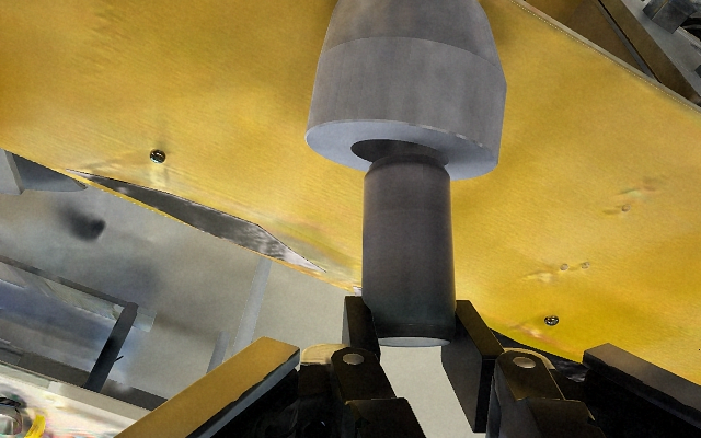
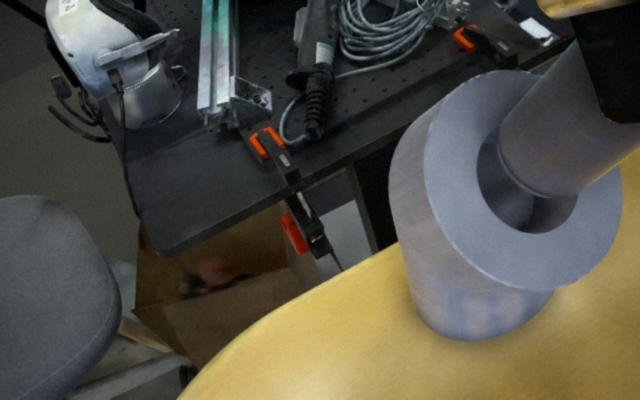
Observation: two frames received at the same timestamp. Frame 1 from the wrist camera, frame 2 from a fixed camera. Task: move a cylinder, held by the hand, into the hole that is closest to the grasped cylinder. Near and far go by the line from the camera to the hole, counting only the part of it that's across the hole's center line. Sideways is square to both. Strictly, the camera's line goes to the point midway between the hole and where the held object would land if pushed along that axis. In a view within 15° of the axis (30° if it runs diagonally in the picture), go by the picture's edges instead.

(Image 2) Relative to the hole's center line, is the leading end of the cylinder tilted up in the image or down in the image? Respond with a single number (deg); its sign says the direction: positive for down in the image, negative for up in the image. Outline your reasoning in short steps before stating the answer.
Leading end at [538, 157]
20 mm back along its center line: [582, 117]
If it were straight, that would be at [588, 135]
The difference has a component of 18.6 px up in the image
At about 4.2 px/mm, that's 18.6 / 4.2 = 4.4 mm
Its rear end leans asin(4.4 / 20) = 13° that way, so its leading end points down in the image
So: 13

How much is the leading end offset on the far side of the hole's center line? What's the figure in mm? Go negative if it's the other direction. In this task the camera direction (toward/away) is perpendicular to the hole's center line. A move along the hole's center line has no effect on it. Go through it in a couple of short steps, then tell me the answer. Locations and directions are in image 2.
Image 2: leading end at [538, 157], hole at [528, 175]
Image 1: leading end at [406, 169], hole at [399, 155]
Let g be the gap along the axis, d the offset away from image 2's camera, and s the offset downward in image 2
s ≈ -3.4 mm
In image 2 it looks 4.1 mm out along the axis: 0.6 g + 0.8 d + 0.01 s = 4.1
In image 1 it looks 4.2 mm out along the axis: 0.96 g + 0.12 d + 0.25 s = 4.2
Solving: g = 5.1 mm, d = 1.3 mm
So: 1.3
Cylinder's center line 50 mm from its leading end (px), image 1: [408, 328]
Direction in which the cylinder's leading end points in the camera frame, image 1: [0.02, -0.94, 0.33]
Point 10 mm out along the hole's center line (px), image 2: [551, 166]
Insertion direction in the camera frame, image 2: [-0.28, 0.21, 0.94]
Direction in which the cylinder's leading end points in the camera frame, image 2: [-0.22, 0.42, 0.88]
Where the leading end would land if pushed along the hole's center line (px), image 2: [527, 162]
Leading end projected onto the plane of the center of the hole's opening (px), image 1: [408, 154]
